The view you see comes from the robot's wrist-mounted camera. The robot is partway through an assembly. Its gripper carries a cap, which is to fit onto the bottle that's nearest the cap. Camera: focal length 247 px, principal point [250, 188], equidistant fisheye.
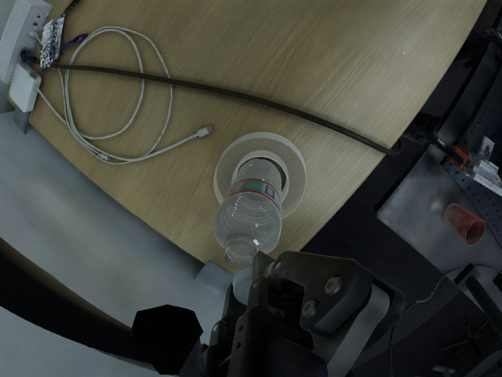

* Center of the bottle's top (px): [240, 257]
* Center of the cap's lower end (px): [253, 281]
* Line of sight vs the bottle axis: 38°
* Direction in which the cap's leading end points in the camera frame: [-0.03, -0.25, 0.97]
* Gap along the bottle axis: 26.8 mm
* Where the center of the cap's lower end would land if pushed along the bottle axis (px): [257, 257]
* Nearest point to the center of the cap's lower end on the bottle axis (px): [234, 280]
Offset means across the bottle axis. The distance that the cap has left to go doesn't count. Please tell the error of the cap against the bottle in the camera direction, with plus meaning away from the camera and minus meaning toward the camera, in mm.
-3.4 mm
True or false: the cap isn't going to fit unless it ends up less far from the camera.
False
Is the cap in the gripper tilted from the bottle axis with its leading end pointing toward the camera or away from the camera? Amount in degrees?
Away, 8°
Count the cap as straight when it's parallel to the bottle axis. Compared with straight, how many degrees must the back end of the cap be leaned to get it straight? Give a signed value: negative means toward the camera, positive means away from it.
+8°
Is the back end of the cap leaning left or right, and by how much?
Right, 7°
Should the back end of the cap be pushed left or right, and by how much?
Left, 7°
